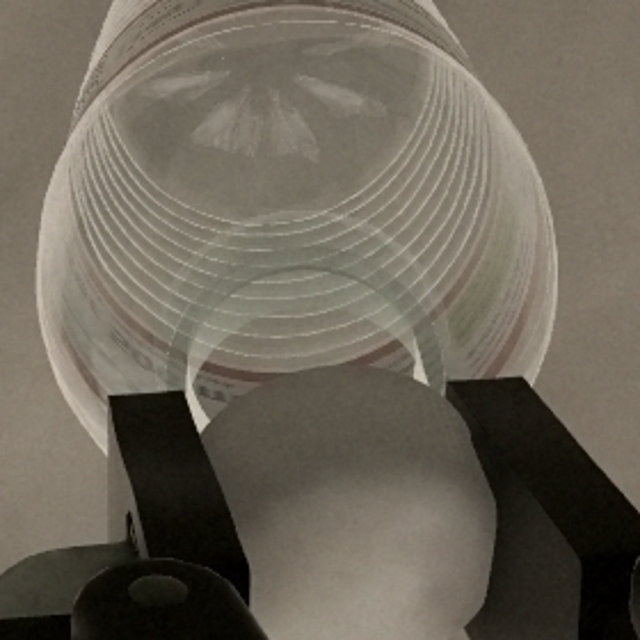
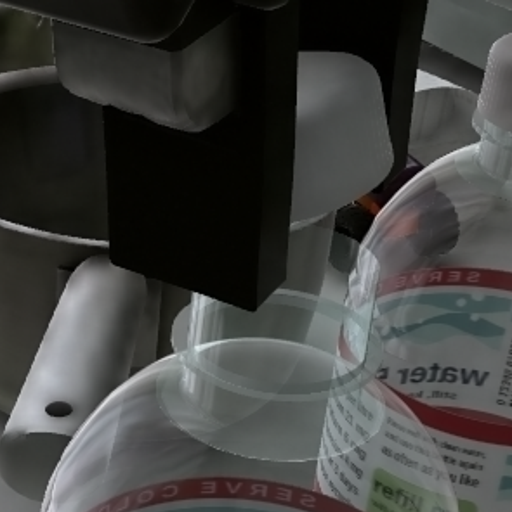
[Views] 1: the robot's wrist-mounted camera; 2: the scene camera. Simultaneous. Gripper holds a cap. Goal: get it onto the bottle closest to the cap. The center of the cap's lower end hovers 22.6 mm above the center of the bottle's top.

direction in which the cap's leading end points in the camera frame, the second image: [0.23, 0.80, 0.56]
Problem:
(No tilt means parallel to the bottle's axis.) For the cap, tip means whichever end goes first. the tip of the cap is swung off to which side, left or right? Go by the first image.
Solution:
left
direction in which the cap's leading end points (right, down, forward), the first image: [-0.06, -0.55, 0.83]
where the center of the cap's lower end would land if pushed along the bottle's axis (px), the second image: (262, 334)
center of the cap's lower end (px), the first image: (326, 490)
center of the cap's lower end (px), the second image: (281, 176)
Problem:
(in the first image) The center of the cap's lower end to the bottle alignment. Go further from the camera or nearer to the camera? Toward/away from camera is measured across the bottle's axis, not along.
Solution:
nearer
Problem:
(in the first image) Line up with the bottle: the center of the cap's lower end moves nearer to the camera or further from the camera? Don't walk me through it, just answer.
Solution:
nearer
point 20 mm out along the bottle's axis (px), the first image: (314, 459)
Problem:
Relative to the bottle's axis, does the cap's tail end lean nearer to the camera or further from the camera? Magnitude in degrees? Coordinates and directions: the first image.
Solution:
further, 16 degrees
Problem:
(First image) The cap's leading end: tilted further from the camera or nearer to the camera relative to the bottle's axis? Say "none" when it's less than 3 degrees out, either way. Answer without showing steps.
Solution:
nearer
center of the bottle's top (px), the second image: (278, 336)
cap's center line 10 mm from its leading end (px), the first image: (349, 562)
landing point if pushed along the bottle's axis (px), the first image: (313, 399)
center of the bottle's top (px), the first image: (303, 382)
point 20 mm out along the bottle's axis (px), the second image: (296, 197)
